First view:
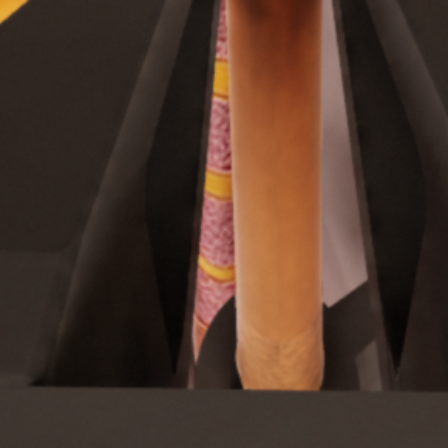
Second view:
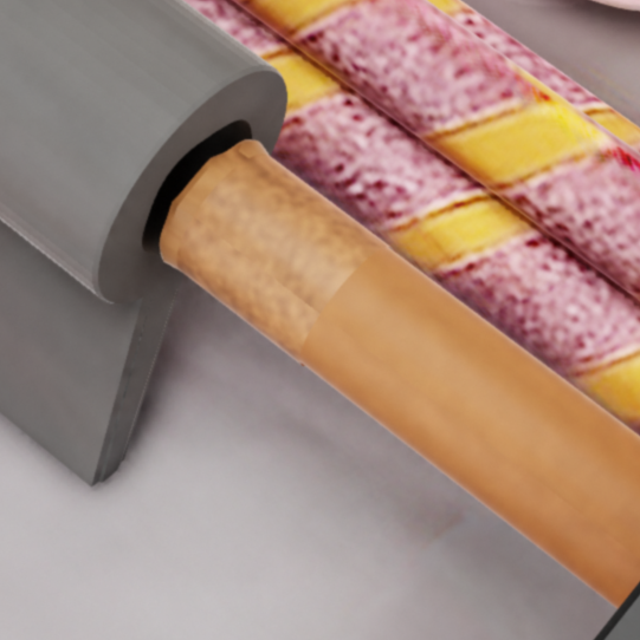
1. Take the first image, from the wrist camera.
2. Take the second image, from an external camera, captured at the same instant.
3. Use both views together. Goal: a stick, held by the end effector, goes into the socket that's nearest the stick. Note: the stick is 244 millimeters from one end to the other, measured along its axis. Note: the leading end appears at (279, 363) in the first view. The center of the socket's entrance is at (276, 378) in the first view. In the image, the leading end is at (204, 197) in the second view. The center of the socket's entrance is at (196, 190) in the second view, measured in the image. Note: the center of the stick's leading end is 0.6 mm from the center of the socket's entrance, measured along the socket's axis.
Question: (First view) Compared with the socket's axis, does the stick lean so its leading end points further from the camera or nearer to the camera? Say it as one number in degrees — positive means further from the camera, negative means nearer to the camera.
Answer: 0.8

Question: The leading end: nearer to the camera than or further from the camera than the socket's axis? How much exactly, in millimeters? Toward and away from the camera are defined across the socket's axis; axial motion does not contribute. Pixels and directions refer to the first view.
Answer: further, 2.1 mm

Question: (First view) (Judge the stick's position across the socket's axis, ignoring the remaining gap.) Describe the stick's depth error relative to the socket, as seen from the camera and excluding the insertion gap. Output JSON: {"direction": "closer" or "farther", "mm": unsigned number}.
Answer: {"direction": "farther", "mm": 2.1}

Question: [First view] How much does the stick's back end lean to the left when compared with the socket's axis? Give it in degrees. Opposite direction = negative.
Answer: 0.3
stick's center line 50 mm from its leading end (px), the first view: (276, 182)
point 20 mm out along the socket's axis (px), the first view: (275, 307)
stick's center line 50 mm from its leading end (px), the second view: (524, 442)
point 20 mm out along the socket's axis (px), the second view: (322, 286)
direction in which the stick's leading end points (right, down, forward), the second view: [-0.78, -0.60, 0.17]
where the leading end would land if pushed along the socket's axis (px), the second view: (200, 194)
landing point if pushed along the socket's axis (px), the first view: (279, 365)
